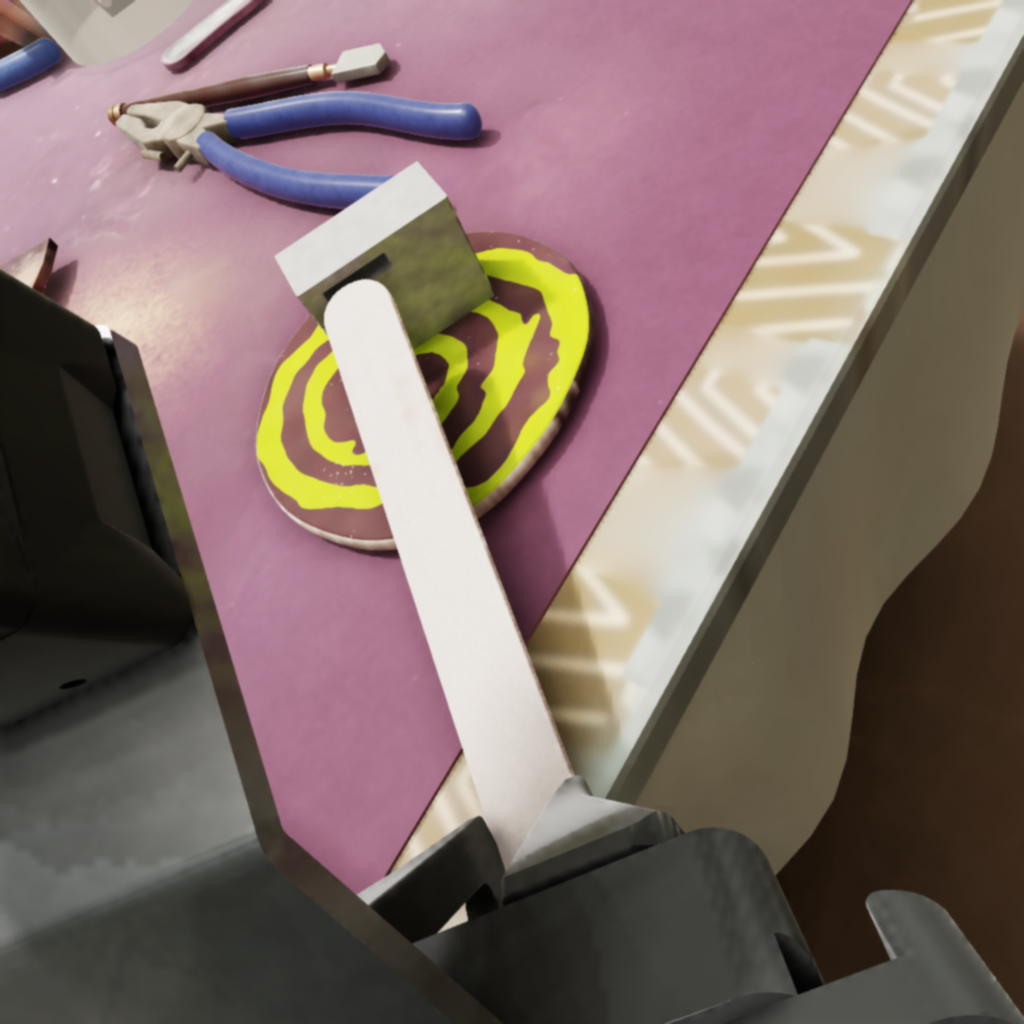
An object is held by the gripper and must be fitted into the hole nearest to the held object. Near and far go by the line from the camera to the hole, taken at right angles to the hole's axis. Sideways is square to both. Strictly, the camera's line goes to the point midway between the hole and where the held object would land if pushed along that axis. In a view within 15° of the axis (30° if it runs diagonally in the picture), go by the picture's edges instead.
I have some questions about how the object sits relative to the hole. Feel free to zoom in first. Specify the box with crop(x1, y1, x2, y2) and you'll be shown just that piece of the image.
crop(210, 190, 500, 480)
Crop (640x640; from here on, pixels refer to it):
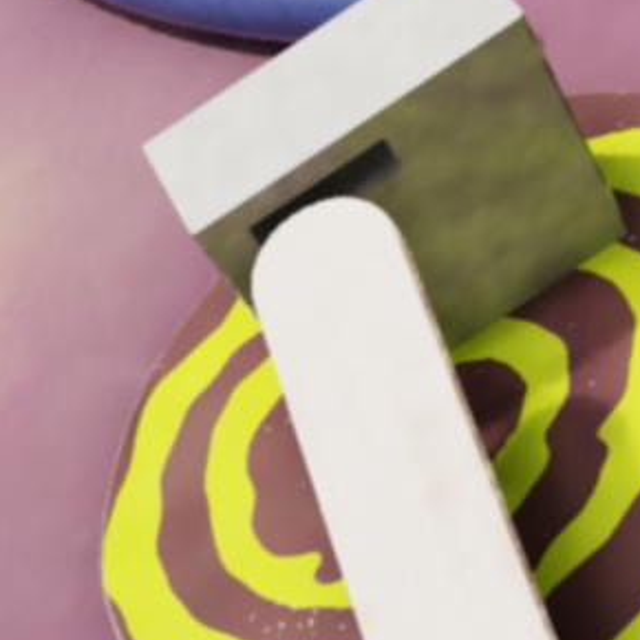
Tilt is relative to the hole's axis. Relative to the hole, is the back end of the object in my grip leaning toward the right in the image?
No
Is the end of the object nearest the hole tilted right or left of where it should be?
right
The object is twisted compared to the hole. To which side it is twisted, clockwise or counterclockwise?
Counterclockwise
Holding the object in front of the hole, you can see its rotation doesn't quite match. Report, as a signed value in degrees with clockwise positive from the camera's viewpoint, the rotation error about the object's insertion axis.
-2 degrees
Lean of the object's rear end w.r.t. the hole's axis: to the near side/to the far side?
Far side
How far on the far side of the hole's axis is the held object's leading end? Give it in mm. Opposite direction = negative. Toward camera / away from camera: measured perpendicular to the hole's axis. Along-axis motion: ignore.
-2.1
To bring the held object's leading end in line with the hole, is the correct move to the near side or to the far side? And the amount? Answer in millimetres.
Far side, 2.1 mm
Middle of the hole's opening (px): [325, 199]
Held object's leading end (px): [310, 216]
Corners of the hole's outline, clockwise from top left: [244, 230], [386, 136], [405, 167], [266, 260]
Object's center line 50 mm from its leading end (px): [425, 544]
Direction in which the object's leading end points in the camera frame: [-0.34, -0.84, 0.42]
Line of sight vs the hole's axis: 36°
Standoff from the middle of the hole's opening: 4.2 mm
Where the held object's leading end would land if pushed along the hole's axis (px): [299, 198]
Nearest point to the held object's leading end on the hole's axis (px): [337, 216]
